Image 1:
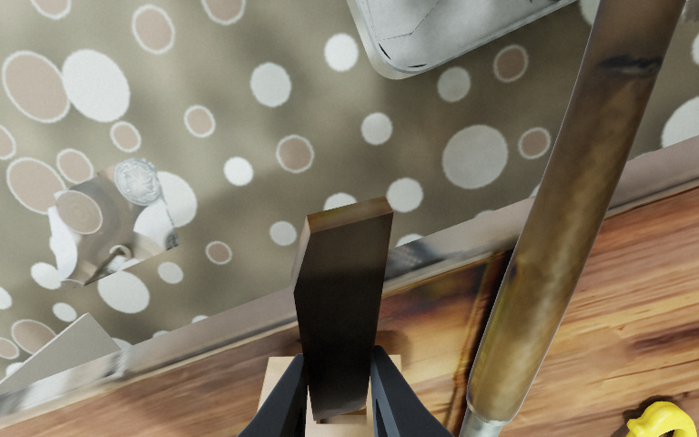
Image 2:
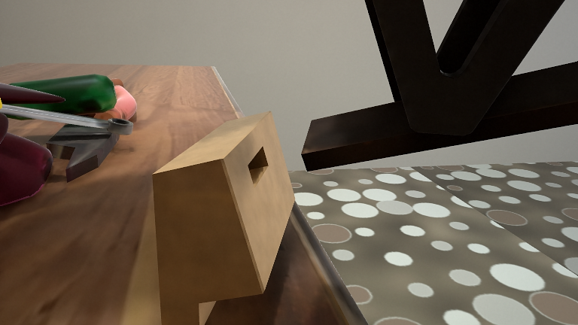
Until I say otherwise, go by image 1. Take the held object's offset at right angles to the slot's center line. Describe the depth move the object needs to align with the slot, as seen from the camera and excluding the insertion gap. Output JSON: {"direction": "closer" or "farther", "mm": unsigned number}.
{"direction": "farther", "mm": 3.1}
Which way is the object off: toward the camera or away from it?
Toward the camera, 3.1 mm.
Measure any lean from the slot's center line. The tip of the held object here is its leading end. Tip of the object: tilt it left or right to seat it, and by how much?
Right by 5°
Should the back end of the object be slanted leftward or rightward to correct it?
It should be slanted leftward.
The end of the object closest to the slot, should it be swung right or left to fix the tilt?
It should be swung right.
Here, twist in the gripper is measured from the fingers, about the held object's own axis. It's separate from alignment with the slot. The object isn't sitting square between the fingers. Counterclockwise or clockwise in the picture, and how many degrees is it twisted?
Counterclockwise, 12°
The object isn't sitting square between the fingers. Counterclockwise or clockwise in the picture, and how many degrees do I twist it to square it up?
Clockwise, 12°
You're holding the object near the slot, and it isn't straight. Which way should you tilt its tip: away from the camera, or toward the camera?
toward
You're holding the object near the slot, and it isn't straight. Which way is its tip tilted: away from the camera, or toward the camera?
away
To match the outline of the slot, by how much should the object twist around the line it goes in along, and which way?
Clockwise, 15°.
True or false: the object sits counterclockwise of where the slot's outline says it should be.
True.
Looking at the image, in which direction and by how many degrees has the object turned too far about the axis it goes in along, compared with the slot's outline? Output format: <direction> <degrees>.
counterclockwise 15
